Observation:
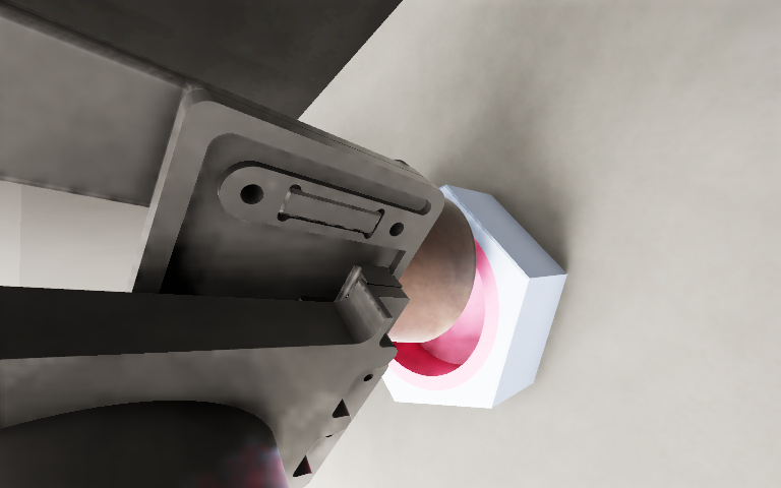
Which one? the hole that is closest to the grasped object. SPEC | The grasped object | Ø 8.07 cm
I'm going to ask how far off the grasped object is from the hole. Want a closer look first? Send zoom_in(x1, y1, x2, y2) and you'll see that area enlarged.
zoom_in(270, 130, 620, 480)
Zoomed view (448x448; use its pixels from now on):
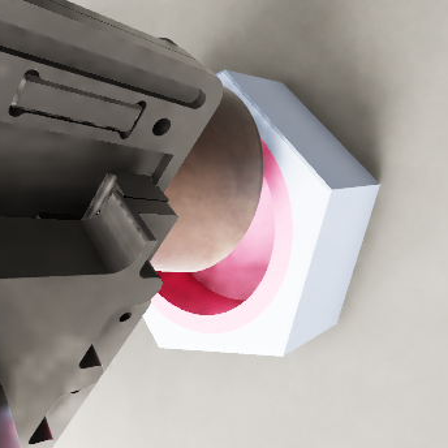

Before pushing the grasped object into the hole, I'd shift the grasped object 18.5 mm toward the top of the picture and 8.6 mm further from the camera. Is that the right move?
No. That move goes the wrong way. Swing the grasped object's rear end 9 degrees toward the bottom of the picture and 4 degrees nearer to the camera, pivoting on its leading end. Shift the grasped object 18.5 mm toward the bottom of the picture and 8.6 mm further from the camera. Then push it straight in.

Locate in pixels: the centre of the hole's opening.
(189, 216)

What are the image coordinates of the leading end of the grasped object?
(187, 174)

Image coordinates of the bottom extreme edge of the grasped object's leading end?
(186, 272)

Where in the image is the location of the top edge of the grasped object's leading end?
(187, 84)

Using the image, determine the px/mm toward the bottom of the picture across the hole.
2.3

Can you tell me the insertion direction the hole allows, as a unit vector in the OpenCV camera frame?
[0.70, 0.02, 0.71]

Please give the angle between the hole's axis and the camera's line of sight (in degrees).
41 degrees

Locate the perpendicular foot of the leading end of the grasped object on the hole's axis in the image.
(176, 218)

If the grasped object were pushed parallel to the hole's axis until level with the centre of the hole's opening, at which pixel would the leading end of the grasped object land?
(200, 173)

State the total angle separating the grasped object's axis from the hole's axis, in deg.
10 degrees
